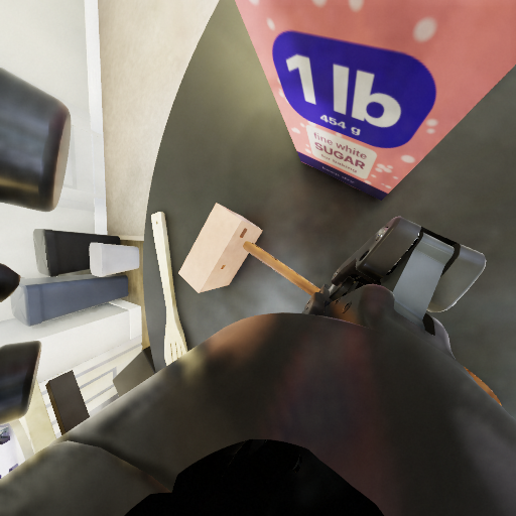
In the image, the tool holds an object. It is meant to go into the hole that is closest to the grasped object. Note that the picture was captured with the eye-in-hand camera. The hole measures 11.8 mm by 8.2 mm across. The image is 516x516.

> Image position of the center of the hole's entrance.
[243, 233]

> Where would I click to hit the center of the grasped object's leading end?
[244, 243]

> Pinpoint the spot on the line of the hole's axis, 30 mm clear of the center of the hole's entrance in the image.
[264, 248]

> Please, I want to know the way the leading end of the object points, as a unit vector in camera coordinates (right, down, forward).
[-0.79, -0.56, 0.25]

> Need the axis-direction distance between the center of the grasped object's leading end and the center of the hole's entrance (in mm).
9.8

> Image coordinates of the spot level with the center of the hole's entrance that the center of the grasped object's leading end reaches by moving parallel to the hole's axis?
[238, 238]

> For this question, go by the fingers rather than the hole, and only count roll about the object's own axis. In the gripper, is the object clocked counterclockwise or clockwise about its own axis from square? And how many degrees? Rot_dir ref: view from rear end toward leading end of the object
Unclear from this view: probably between 35° clockwise and 12° counterclockwise. I'd look again from closer, or from another side.

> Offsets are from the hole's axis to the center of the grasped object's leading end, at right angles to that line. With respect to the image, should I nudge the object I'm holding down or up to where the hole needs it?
up

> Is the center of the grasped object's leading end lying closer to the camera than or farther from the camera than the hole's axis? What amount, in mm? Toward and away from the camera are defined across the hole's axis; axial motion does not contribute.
Hard to tell from this view: probably between 5.0 mm closer and 6.0 mm farther. I'd look again from closer, or from another side.

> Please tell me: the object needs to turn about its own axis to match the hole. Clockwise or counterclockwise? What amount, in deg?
Can't tell exactly from this view: somewhere between 20° clockwise and 27° counterclockwise. A closer look or another angle would help.

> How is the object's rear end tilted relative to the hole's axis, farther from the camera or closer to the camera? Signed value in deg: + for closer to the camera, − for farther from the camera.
-4
